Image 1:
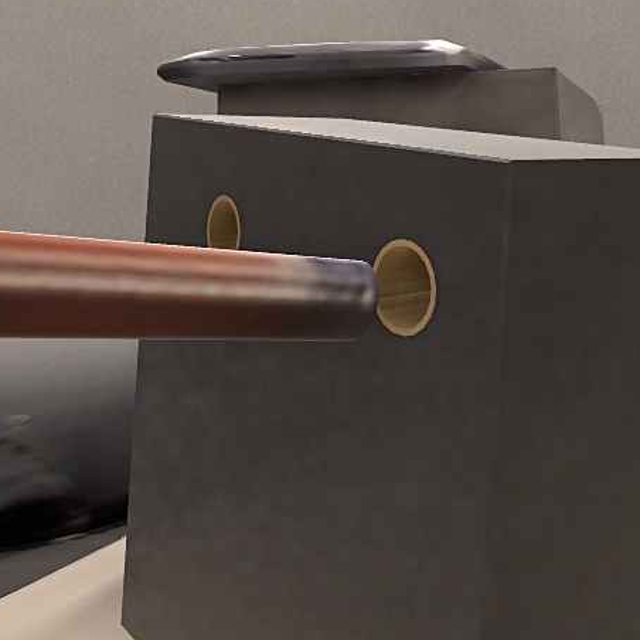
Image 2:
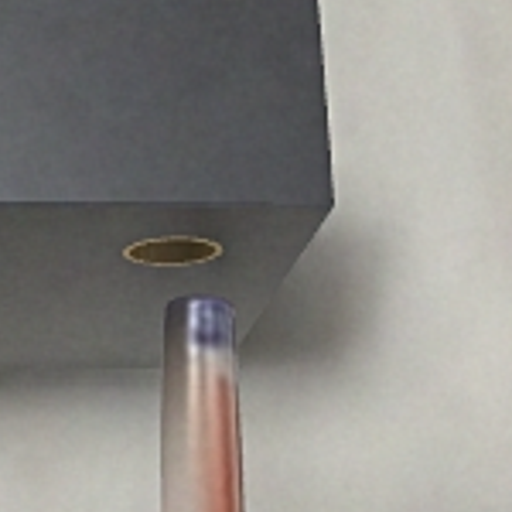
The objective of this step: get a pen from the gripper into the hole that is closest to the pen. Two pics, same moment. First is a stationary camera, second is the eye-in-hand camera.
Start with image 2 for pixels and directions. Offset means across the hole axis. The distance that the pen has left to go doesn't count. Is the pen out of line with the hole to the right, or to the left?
right

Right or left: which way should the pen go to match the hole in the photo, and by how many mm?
Left, 3.3 mm

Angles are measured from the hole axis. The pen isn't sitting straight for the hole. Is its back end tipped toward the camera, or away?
Toward
